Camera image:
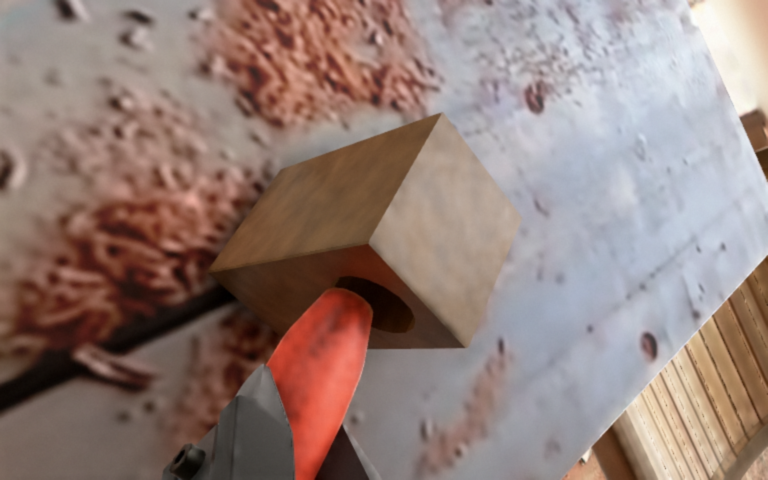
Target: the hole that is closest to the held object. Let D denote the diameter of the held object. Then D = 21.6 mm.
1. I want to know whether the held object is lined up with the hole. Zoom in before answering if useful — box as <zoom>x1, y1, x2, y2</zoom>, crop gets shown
<zoom>200, 170, 480, 450</zoom>
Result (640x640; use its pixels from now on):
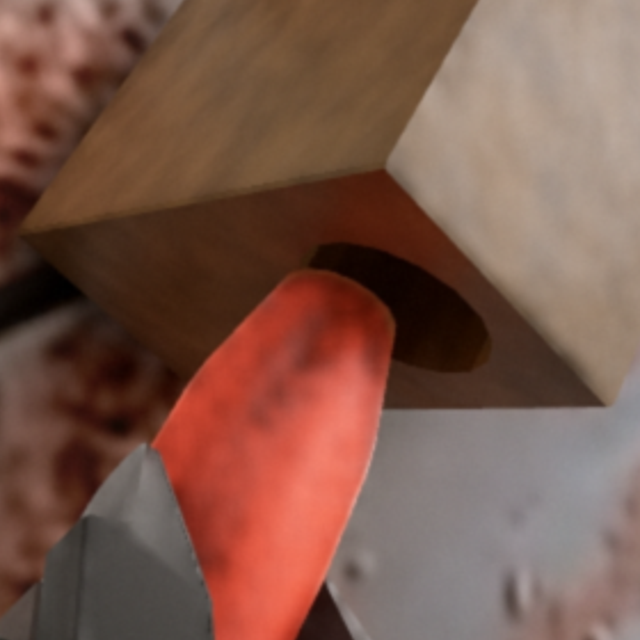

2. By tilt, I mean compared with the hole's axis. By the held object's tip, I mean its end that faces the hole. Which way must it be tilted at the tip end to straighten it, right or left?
right

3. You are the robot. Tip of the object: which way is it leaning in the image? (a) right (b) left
b

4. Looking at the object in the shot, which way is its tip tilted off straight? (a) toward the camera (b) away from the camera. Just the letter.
b

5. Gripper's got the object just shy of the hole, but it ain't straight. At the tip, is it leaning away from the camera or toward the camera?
Away

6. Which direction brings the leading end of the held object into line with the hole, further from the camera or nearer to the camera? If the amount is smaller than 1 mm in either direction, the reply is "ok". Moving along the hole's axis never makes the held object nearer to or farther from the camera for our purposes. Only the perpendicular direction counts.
Further

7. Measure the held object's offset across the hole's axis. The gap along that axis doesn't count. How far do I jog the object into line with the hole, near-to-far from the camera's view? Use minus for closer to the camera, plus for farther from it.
+1.8 mm

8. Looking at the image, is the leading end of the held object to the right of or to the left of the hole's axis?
Left

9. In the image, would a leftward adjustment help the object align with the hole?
No

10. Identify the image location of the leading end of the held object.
(338, 308)

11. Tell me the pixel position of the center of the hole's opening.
(394, 310)

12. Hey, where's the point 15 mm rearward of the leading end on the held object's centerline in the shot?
(282, 419)

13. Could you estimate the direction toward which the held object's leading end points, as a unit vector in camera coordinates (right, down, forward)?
[0.36, -0.72, 0.59]

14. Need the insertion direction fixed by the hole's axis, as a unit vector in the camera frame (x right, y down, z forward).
[0.41, -0.74, 0.53]

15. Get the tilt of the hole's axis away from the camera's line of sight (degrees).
64

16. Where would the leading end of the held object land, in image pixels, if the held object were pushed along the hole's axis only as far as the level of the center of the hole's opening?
(354, 280)
